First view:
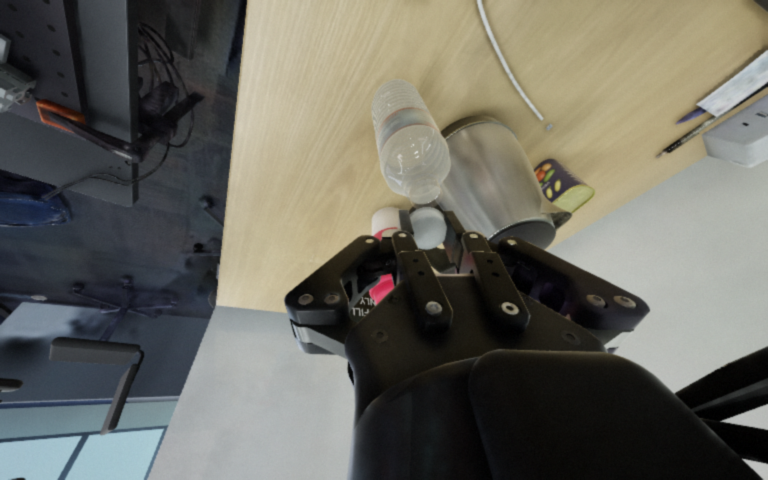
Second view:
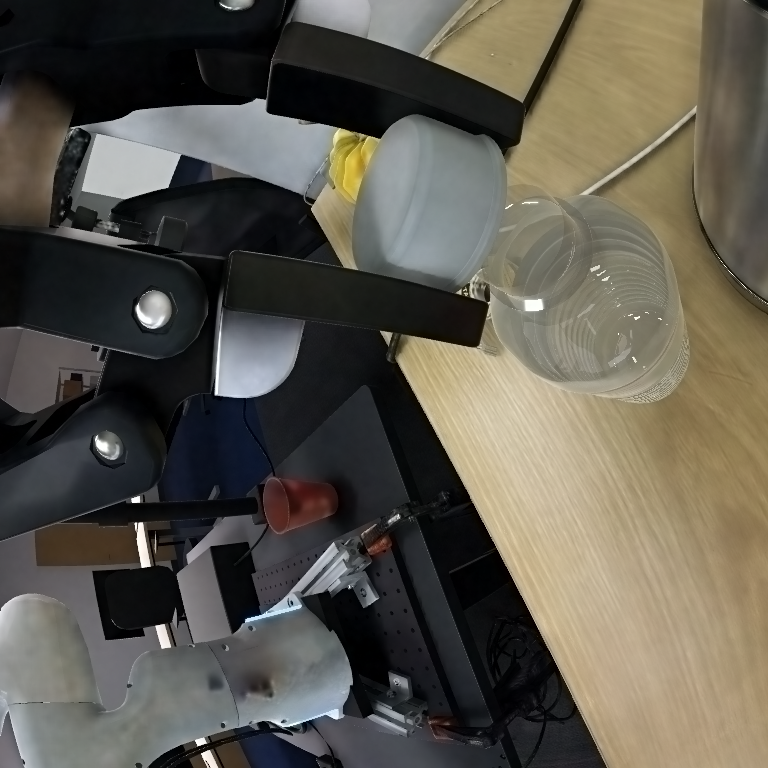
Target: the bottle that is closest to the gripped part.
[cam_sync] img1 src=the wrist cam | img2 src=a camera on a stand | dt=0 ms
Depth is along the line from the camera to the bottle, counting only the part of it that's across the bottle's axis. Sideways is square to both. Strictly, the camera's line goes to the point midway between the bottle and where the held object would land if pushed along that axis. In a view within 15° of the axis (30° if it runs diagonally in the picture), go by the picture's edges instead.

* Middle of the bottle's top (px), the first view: (424, 192)
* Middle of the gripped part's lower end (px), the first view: (425, 225)
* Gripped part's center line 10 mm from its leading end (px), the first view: (427, 232)
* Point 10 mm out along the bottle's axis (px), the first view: (427, 200)
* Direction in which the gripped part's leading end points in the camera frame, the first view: [0.01, -0.54, 0.84]
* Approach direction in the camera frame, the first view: [-0.10, -0.76, 0.64]
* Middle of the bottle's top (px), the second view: (526, 245)
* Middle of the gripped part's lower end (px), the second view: (449, 213)
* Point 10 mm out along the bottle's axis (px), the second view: (505, 229)
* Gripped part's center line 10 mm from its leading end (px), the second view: (394, 196)
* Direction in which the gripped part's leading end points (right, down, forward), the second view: [0.91, 0.07, 0.41]
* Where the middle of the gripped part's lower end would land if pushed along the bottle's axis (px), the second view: (535, 271)
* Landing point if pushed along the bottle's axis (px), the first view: (416, 197)
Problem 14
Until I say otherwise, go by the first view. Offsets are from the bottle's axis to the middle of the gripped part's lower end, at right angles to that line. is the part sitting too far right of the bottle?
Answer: no
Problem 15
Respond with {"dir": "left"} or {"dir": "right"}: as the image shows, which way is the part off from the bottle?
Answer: {"dir": "left"}
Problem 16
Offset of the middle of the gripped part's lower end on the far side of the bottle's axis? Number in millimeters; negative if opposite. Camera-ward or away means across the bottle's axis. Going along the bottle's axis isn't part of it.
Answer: +1.9
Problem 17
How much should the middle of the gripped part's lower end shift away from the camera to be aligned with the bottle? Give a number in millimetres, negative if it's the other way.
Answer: -1.9
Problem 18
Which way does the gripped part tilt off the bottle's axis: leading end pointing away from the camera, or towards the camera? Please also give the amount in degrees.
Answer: 19° away
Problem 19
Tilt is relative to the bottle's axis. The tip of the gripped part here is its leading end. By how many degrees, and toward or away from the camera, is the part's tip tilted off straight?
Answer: 19 degrees, away from the camera.
